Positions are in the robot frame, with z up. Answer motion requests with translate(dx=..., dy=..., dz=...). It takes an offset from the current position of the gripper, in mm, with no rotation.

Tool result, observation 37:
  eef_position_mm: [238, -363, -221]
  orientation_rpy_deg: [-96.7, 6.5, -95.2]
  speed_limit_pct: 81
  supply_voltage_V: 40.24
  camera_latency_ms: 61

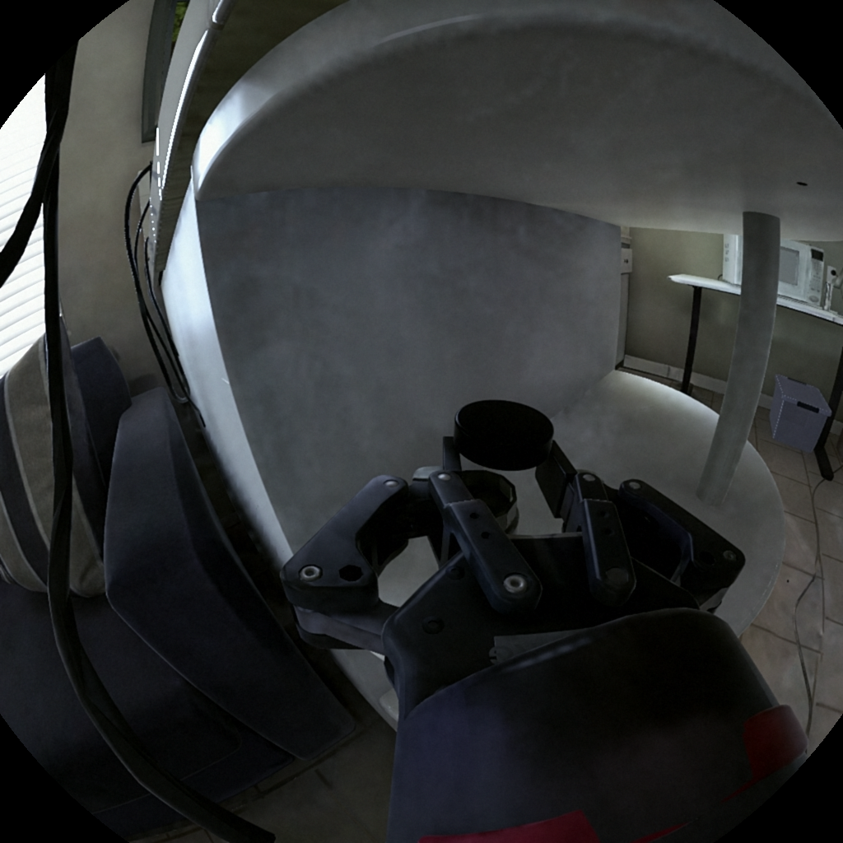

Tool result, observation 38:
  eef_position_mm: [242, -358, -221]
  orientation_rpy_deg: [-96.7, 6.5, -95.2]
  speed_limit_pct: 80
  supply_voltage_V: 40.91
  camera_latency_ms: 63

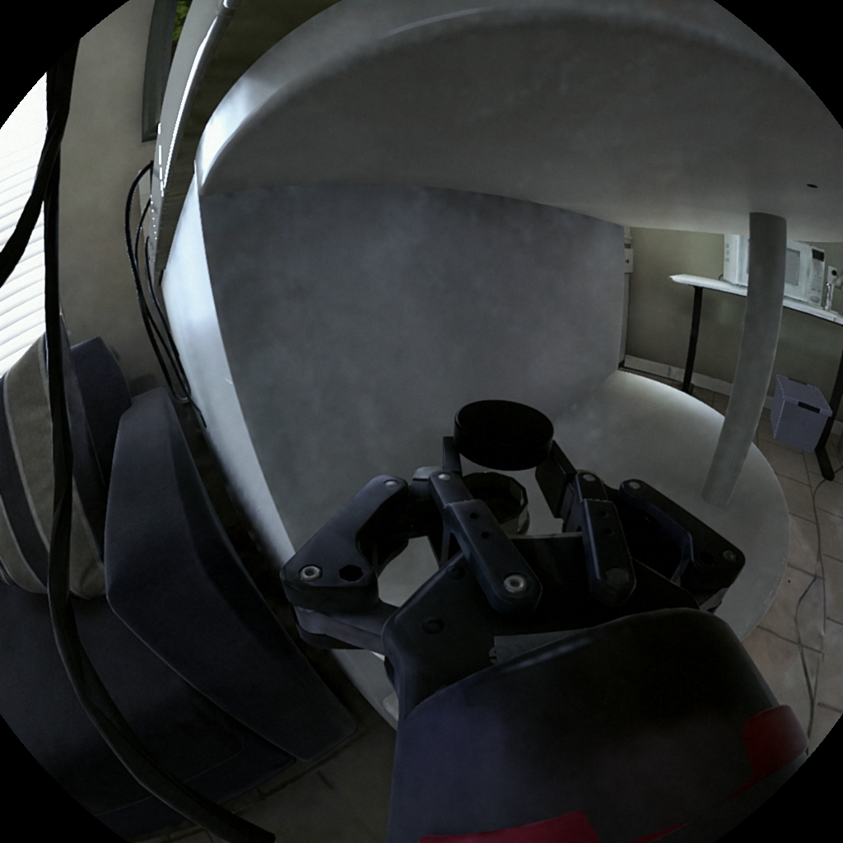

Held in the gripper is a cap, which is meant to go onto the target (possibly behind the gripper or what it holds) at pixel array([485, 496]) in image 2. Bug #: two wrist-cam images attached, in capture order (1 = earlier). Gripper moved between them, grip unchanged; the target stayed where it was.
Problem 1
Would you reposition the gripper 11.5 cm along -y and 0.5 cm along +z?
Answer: translate(dx=0, dy=-115, dz=5)
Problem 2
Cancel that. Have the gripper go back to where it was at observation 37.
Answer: translate(dx=-4, dy=-5, dz=0)
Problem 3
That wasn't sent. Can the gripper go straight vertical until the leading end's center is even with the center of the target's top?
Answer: translate(dx=0, dy=0, dz=-19)
